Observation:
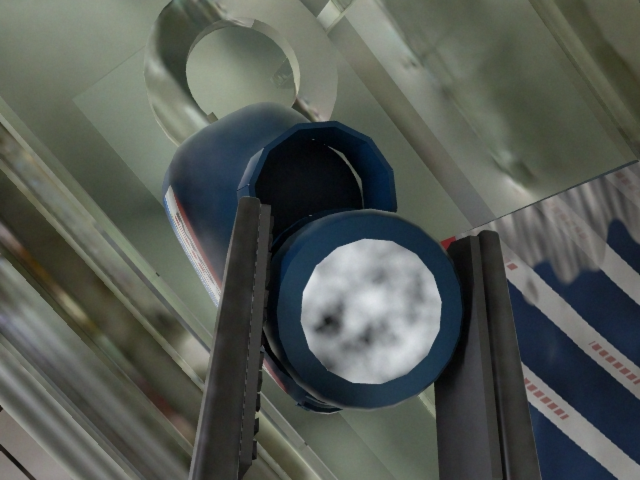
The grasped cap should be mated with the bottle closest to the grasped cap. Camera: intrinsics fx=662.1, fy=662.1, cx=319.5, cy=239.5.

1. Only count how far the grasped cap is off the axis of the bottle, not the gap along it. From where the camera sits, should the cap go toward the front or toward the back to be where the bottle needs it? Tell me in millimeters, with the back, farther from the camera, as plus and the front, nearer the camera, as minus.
-4.6 mm

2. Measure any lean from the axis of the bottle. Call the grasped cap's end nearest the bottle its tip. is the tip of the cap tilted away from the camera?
yes

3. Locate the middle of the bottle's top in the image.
x=325, y=197

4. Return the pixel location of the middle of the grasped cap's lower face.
x=343, y=300

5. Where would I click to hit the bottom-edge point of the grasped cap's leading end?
x=337, y=392

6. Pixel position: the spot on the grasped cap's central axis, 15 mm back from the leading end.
x=359, y=306

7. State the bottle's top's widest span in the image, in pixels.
153

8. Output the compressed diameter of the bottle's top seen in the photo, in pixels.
147

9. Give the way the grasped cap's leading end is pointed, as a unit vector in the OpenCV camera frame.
[-0.19, 0.01, 0.98]

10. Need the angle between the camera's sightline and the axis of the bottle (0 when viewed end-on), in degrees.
15

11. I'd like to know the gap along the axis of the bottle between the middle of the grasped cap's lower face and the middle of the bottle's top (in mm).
4.4

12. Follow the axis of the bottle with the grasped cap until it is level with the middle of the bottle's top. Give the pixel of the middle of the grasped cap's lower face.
x=337, y=298

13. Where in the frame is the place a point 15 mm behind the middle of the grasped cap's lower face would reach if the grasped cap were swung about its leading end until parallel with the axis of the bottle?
x=363, y=307
